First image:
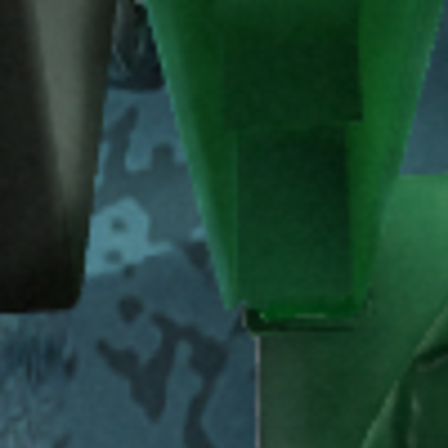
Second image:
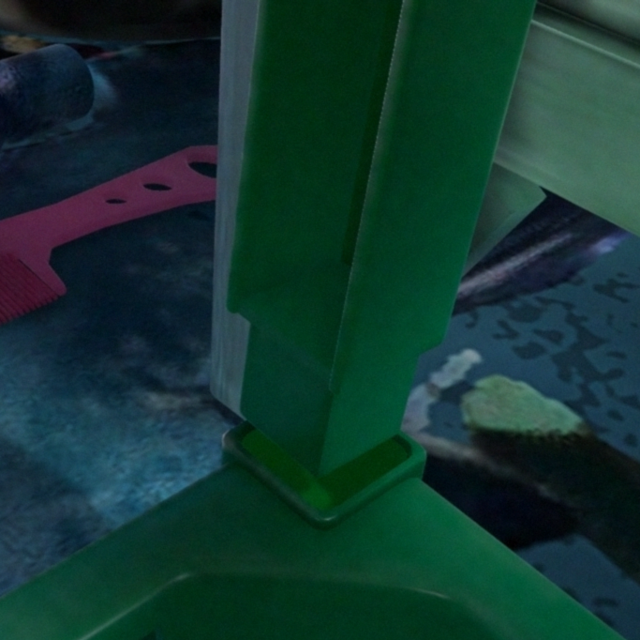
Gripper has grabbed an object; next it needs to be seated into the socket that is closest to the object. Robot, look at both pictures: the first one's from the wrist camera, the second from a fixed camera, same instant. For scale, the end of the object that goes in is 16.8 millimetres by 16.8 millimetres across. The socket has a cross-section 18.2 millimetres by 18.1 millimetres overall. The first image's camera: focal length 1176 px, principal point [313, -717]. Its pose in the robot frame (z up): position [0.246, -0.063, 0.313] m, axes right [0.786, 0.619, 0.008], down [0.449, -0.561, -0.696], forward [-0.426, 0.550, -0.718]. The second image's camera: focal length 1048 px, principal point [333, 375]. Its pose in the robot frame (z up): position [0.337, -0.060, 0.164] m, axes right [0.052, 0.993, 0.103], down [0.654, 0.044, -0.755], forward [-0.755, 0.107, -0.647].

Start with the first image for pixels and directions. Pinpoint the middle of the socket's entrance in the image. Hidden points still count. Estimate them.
[306, 244]
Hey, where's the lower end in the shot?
[293, 239]
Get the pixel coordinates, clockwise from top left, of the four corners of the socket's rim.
[250, 179], [356, 172], [365, 313], [253, 321]
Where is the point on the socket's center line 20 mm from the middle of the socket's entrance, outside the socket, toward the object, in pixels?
[307, 230]
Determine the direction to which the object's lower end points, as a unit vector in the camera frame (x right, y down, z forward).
[-0.01, 0.74, 0.67]
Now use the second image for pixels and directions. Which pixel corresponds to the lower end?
[318, 425]
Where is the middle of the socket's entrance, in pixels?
[325, 443]
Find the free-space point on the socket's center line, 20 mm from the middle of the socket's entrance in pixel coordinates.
[341, 329]
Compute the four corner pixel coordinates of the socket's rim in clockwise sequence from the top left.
[232, 436], [327, 382], [417, 450], [323, 512]
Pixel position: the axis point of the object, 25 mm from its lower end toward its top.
[347, 274]
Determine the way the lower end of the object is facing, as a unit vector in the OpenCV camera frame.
[-0.15, 0.77, 0.61]
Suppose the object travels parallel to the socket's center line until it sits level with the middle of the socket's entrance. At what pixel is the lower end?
[317, 432]
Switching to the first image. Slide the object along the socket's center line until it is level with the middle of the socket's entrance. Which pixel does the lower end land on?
[293, 240]
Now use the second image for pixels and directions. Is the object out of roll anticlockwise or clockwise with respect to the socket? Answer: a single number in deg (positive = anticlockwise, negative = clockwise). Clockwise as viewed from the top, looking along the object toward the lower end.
-1
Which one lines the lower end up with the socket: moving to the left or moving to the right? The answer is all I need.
right
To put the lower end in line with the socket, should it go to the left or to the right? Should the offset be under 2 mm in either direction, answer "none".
none
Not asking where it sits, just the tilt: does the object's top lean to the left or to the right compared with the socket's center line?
right
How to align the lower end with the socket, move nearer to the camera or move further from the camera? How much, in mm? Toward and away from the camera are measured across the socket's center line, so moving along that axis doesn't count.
nearer, 2 mm
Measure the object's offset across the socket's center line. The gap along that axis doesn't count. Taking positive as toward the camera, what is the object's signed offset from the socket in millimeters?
-2 mm
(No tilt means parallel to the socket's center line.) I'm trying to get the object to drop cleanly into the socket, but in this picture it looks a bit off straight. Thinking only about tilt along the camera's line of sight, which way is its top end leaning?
Away from the camera
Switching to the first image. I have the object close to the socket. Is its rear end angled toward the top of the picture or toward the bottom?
Top
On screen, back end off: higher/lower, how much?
Higher, 4°
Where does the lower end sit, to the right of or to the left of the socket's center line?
left
